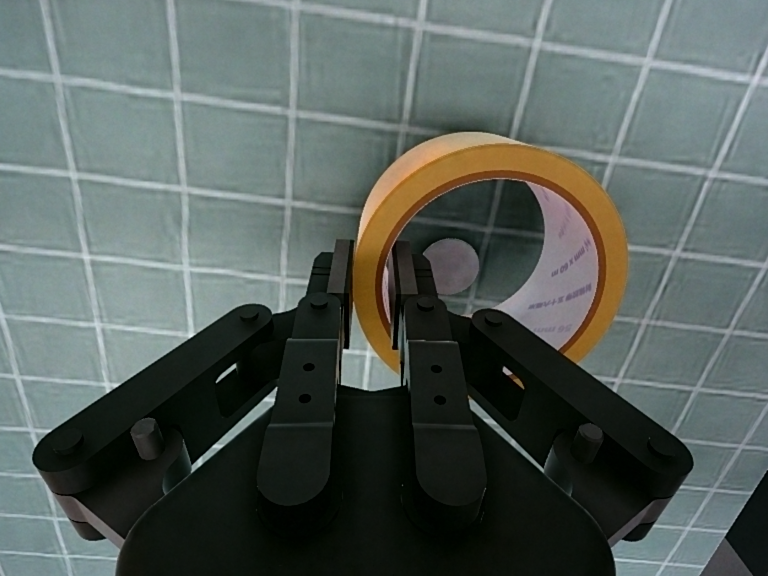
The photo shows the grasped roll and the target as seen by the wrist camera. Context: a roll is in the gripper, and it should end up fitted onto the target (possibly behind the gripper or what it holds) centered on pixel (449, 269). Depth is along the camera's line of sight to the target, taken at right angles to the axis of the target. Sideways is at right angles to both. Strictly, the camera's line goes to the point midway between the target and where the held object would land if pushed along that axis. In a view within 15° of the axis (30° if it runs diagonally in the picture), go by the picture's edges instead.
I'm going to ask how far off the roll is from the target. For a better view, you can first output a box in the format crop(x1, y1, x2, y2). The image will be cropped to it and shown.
crop(320, 100, 600, 380)
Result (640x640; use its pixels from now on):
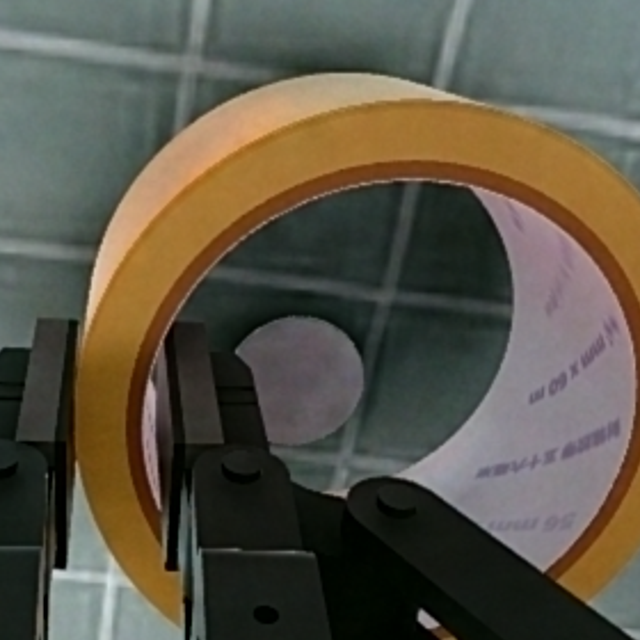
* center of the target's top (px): [297, 387]
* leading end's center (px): [326, 323]
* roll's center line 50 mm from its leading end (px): [382, 418]
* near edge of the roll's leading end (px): [231, 98]
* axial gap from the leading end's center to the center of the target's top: 3.2 mm
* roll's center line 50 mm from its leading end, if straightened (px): [384, 438]

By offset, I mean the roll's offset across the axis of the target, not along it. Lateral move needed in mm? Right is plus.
-10.5 mm

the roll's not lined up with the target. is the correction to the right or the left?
to the left

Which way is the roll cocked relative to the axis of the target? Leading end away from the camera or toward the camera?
away

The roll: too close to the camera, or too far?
Too close
